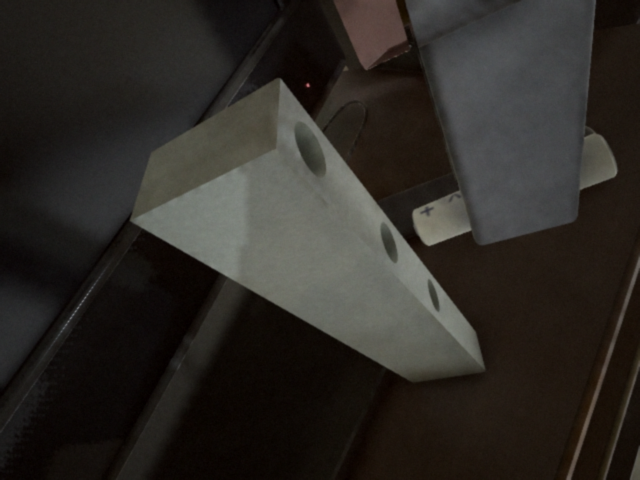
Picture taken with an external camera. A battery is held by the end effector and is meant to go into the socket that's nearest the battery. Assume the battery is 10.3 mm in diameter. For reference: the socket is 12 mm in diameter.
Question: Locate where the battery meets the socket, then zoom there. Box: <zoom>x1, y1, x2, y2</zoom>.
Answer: <zoom>360, 190, 510, 340</zoom>
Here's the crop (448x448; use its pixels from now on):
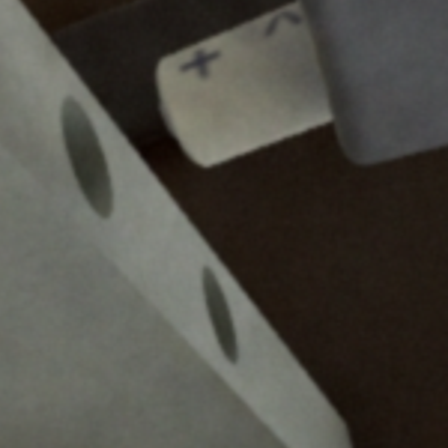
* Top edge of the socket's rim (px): (67, 95)
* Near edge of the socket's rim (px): (70, 163)
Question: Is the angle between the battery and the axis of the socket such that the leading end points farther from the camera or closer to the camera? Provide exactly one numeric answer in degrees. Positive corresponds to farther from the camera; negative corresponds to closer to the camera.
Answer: 2
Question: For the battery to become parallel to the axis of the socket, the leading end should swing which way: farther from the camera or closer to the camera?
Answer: Closer
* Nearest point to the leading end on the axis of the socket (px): (174, 129)
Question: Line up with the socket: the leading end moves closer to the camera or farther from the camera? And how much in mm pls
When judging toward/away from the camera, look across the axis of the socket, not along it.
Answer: 1 mm farther
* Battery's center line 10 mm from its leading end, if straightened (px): (280, 83)
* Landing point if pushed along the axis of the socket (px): (81, 147)
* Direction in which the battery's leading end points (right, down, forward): [-0.82, 0.36, 0.45]
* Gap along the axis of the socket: 8 mm
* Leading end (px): (168, 119)
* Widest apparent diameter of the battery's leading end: 114 px
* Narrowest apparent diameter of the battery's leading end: 27 px
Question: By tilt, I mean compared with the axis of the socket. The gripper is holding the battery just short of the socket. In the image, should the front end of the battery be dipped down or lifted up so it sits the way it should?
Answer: up
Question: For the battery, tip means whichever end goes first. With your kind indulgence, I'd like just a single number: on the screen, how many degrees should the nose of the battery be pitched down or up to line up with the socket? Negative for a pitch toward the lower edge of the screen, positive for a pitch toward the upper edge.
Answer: +4°
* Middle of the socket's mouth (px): (87, 157)
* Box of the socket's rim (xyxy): [61, 96, 113, 219]
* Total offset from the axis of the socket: 2 mm
